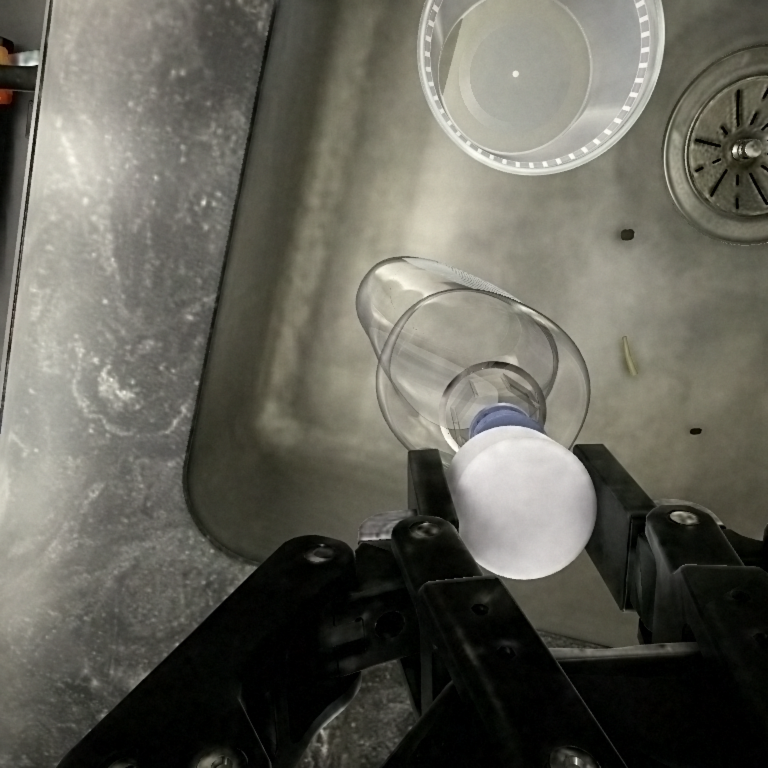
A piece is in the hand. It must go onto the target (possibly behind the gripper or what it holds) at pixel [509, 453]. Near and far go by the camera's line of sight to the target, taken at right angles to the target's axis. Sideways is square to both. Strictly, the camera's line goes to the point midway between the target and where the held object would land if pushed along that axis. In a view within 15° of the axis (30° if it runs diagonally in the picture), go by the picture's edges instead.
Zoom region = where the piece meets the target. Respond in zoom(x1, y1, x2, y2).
zoom(420, 320, 680, 580)
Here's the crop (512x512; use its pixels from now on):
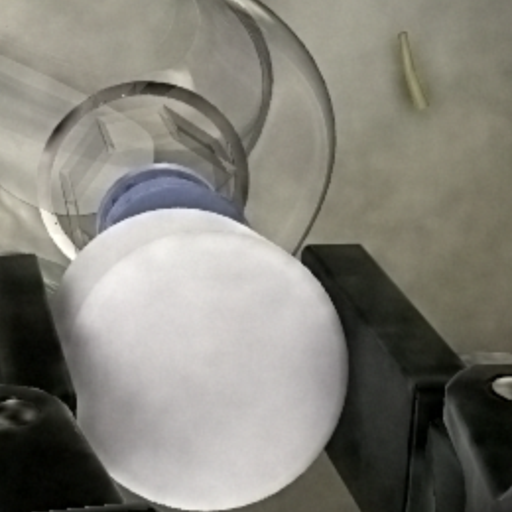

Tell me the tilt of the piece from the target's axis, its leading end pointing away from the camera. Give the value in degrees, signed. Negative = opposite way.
+9

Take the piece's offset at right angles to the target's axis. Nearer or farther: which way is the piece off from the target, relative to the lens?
Farther

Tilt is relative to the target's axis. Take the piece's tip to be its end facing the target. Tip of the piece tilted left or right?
Left
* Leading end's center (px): [176, 338]
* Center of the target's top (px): [176, 262]
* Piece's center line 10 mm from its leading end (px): [194, 357]
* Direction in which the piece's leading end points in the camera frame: [-0.03, -0.07, 1.00]
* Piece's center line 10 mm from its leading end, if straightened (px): [189, 373]
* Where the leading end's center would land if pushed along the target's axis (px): [163, 305]
